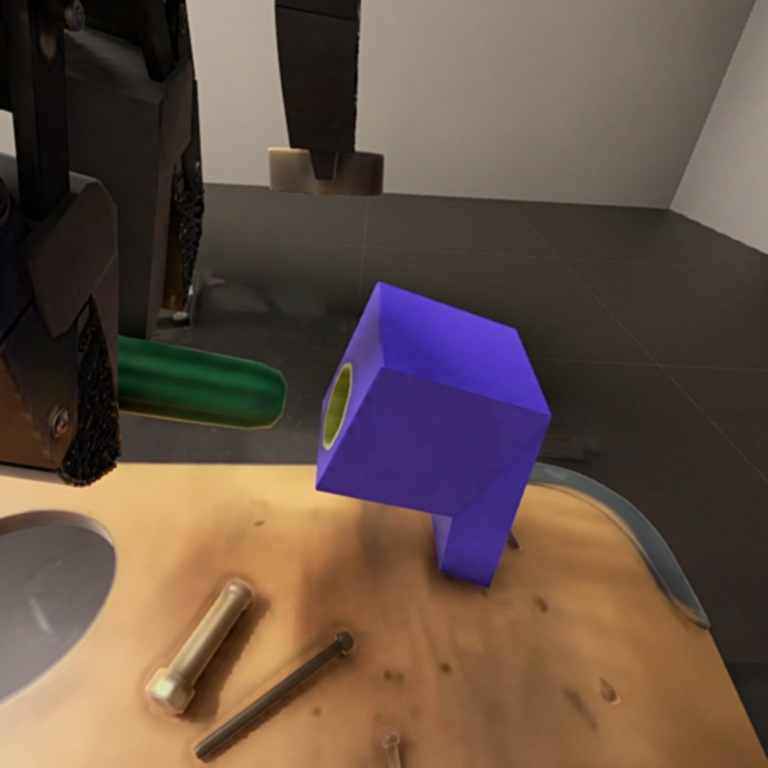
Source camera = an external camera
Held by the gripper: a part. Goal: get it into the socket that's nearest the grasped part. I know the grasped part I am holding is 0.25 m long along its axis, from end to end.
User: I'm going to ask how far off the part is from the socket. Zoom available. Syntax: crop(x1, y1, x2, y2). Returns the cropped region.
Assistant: crop(20, 180, 420, 580)
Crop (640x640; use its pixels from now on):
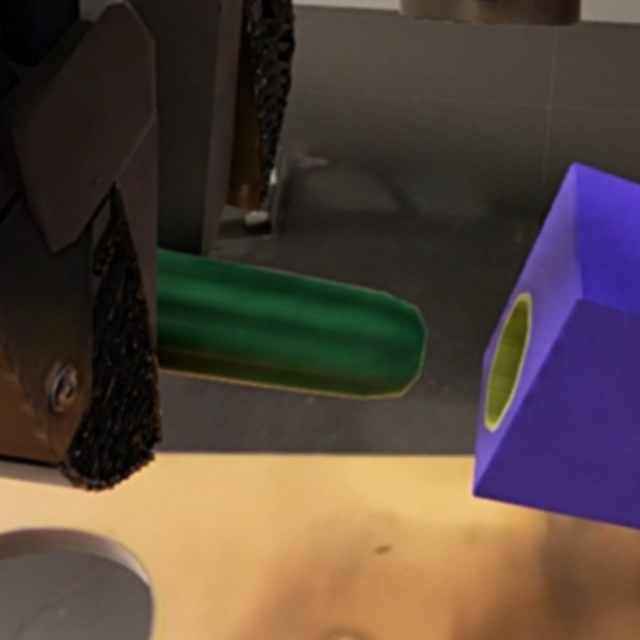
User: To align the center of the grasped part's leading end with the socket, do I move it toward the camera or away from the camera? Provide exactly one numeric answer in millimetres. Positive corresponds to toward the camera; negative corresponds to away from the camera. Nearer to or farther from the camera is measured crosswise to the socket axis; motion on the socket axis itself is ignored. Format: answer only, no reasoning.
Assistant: 7.0
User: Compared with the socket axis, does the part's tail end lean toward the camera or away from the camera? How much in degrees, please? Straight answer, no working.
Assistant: away, 6.0 degrees
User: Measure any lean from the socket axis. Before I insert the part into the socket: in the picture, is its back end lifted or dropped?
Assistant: Dropped
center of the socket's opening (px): [506, 360]
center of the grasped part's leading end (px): [423, 353]
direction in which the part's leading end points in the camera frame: [0.97, 0.17, 0.19]
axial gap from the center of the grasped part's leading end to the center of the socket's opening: 16.3 mm
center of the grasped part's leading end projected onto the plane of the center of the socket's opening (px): [497, 371]
